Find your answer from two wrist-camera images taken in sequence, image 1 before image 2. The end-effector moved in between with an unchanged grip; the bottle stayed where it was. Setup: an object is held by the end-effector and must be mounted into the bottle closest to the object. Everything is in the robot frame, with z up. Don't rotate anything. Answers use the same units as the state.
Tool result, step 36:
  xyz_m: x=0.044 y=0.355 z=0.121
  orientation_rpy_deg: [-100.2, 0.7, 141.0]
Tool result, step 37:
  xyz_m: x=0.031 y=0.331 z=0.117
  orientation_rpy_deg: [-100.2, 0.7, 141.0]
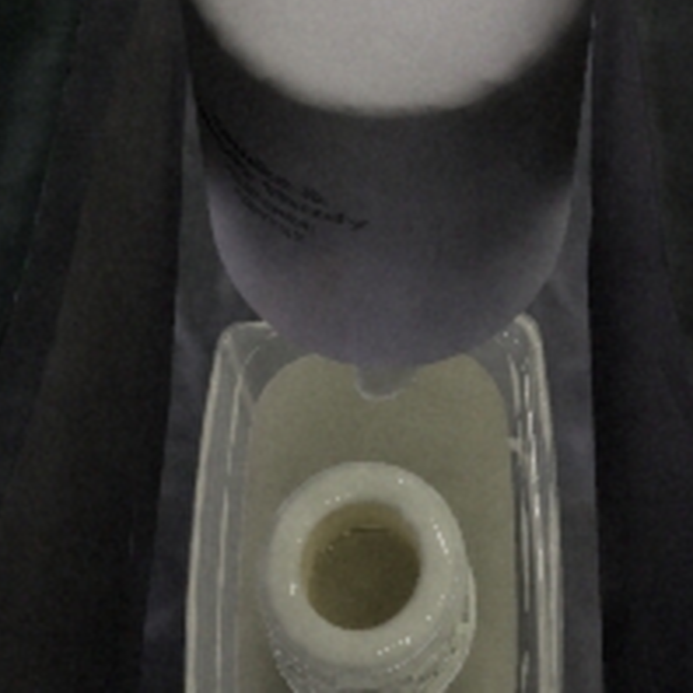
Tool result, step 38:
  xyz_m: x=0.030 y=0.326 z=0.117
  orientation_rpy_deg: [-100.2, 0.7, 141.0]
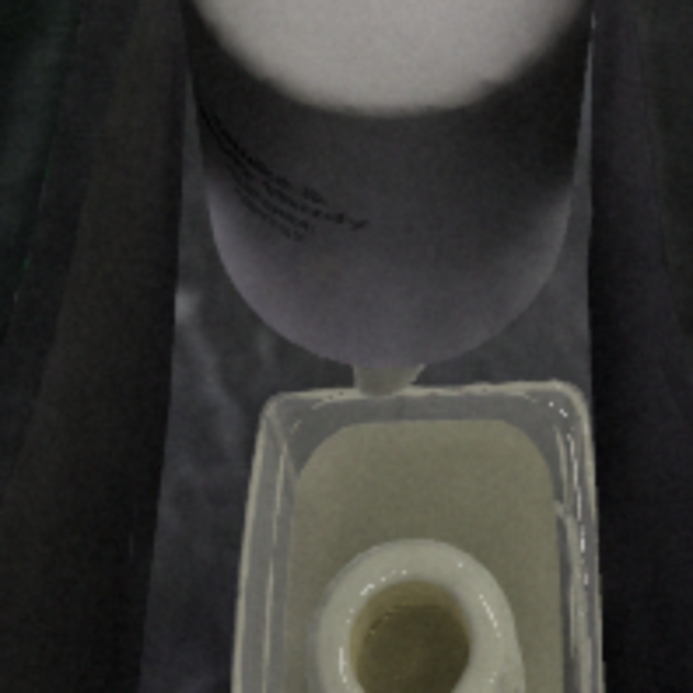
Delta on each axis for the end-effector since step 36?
x=-0.014 y=-0.029 z=-0.004
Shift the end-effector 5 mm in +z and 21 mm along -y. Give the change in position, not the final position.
x=0.000 y=-0.021 z=0.005
